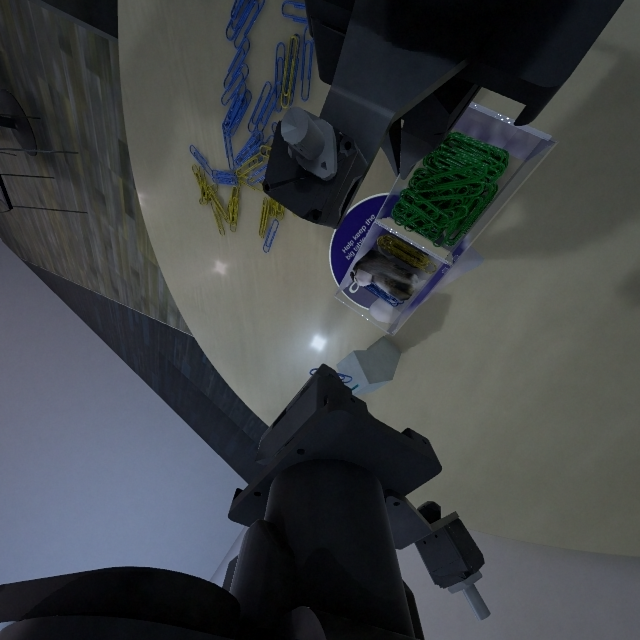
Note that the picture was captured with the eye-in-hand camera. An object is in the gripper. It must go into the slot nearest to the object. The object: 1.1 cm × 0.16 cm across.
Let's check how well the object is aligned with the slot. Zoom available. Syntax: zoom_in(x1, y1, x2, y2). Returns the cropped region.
zoom_in(300, 340, 400, 440)
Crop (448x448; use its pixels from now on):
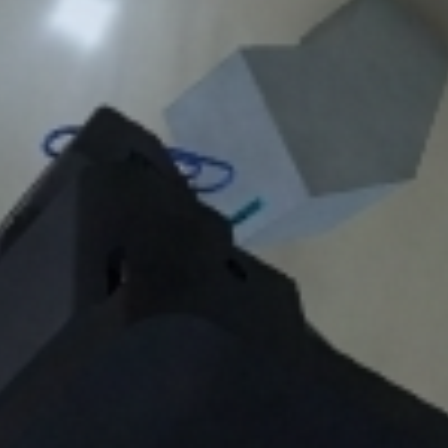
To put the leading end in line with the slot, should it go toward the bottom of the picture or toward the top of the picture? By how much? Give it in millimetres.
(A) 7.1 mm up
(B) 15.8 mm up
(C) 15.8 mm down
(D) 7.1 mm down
D
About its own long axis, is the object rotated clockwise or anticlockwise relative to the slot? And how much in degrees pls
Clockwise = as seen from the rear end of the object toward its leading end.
Can't tell exactly from this view: somewhere between 5.0° clockwise and 25.0° anticlockwise. I'd look again from closer, or from another side.
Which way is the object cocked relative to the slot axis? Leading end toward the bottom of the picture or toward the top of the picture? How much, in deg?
down, 15.6°
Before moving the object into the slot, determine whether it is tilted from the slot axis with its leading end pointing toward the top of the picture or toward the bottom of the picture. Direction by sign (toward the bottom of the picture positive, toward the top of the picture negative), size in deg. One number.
15.6
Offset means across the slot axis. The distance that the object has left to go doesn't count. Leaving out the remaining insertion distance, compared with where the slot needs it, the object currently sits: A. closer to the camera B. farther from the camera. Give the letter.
A
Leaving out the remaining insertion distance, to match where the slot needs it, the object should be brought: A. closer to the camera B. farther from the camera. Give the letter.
B
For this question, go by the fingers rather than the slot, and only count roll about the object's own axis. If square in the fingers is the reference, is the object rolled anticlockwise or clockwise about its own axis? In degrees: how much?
Can't tell exactly from this view: probably between 31.0° clockwise and 1.0° clockwise. I'd look again from closer, or from another side.
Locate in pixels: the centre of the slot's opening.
(245, 213)
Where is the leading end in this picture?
(228, 182)
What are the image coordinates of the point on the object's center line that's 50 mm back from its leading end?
(50, 136)
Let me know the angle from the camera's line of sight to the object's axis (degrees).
44.7°
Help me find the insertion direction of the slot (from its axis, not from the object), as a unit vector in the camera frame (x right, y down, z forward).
[0.77, 0.07, 0.63]
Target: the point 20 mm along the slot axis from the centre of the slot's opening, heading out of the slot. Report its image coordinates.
(183, 224)
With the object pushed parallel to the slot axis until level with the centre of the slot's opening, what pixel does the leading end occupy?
(254, 178)
